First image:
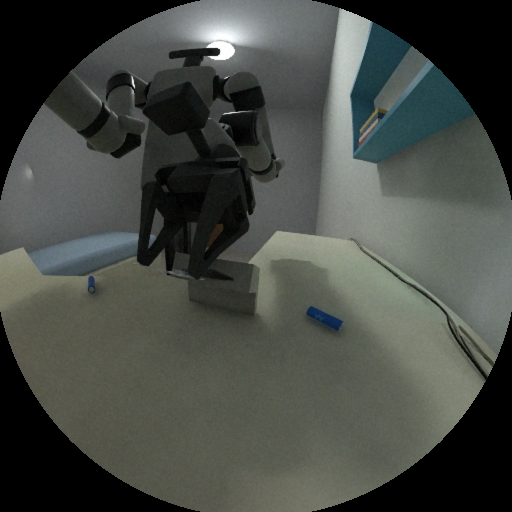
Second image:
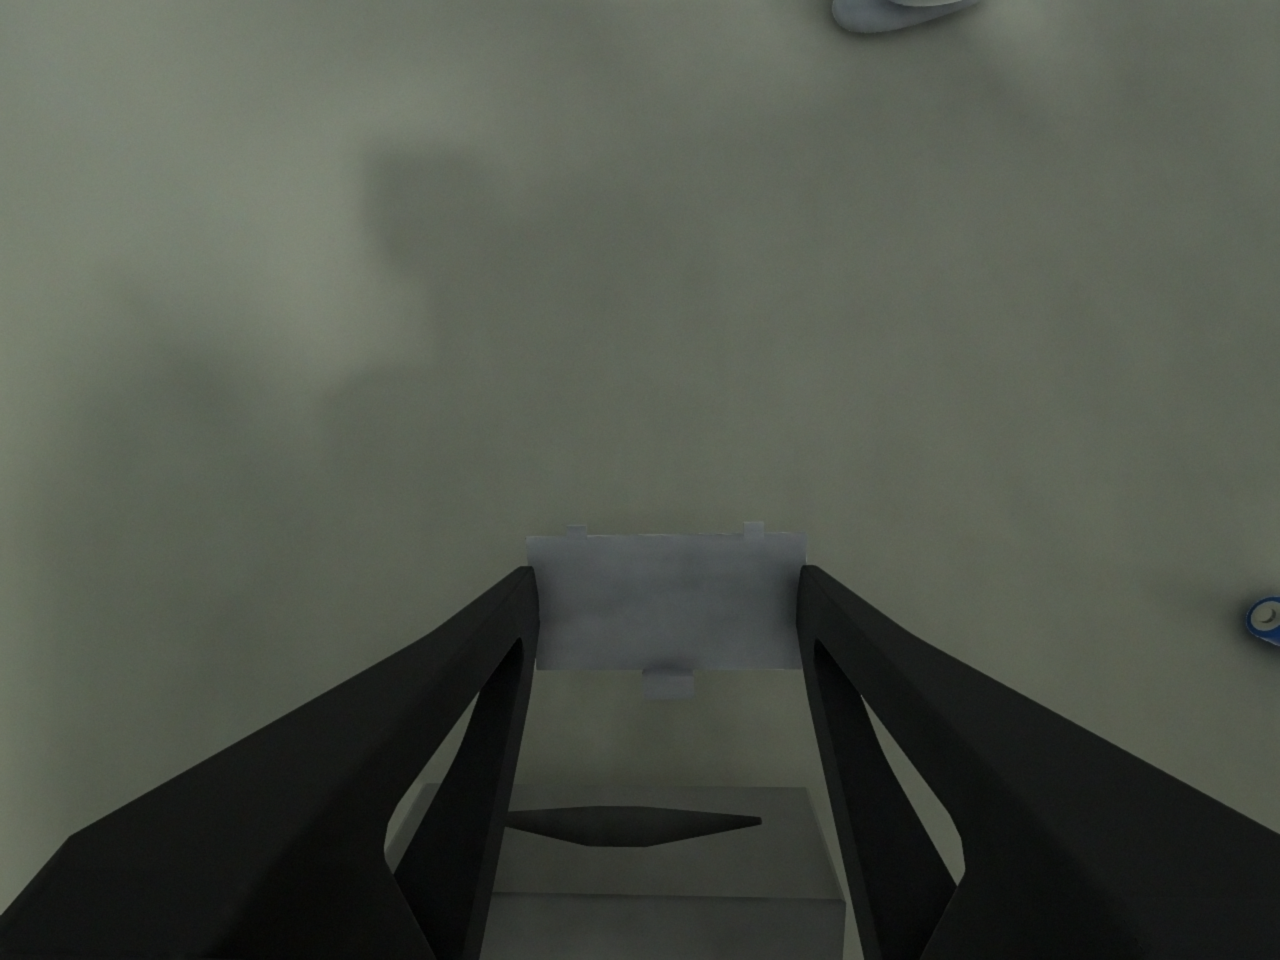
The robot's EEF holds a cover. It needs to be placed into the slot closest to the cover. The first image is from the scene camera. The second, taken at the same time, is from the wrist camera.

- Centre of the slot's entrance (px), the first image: (205, 272)
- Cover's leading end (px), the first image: (180, 273)
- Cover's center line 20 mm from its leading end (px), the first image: (167, 270)
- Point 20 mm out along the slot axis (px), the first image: (196, 270)
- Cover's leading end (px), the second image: (668, 693)
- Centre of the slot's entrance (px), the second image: (618, 825)
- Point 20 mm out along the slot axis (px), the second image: (615, 746)
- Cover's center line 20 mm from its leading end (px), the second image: (666, 609)
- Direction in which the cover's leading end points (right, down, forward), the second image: [0.03, 0.97, 0.22]
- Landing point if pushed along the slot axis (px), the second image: (670, 806)
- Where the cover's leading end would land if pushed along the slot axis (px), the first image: (195, 275)
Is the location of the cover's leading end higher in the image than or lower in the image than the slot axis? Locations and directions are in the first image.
Lower
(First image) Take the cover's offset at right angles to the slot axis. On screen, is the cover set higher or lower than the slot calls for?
lower
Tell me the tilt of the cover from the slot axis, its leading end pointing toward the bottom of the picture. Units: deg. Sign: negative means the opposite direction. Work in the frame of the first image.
1
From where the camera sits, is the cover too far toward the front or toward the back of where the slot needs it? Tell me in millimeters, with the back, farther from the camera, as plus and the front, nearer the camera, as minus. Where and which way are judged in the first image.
+12 mm
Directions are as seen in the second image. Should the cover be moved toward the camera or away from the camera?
toward the camera
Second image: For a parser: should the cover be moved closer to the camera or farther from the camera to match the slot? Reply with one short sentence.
It should be moved closer to the camera.
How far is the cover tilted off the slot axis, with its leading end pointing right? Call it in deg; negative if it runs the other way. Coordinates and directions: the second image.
0
